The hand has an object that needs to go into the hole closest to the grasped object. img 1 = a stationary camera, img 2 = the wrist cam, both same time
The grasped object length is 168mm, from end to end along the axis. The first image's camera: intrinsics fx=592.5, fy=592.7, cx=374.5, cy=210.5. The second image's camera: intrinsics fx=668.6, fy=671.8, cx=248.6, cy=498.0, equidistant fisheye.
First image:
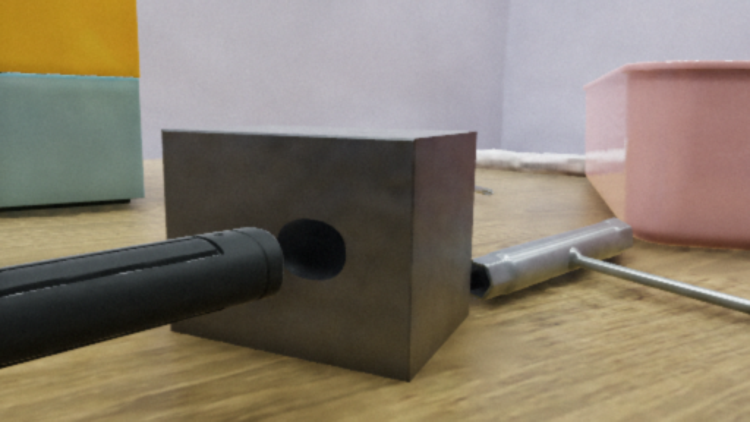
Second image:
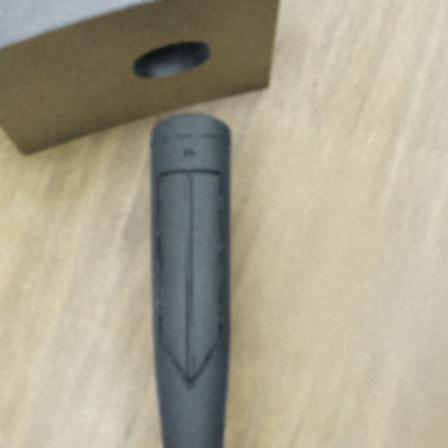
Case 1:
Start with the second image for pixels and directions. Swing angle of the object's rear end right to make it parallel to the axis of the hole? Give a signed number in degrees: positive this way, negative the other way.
+15
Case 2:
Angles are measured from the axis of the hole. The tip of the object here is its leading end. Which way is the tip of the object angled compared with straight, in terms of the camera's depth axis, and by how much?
Away from the camera, 2°
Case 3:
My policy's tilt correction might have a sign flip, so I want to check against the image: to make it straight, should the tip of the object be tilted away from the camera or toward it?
The tip should be tilted toward the camera.
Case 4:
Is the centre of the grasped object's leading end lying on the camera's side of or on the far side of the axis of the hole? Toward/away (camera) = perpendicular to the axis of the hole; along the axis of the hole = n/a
camera's side
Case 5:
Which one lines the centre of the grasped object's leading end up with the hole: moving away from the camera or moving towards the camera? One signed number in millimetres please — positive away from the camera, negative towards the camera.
+2
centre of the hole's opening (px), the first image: x=310, y=249
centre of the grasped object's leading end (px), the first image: x=262, y=261
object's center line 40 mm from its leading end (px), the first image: x=67, y=302
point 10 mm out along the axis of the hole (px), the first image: x=287, y=258
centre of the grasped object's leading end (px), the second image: x=191, y=124
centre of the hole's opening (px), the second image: x=171, y=60
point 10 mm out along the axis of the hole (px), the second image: x=181, y=93
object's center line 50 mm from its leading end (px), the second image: x=190, y=333
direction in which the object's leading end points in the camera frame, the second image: [-0.01, -1.00, -0.10]
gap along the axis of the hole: 20 mm
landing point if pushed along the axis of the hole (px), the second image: x=170, y=56
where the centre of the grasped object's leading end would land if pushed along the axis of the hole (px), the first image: x=310, y=242
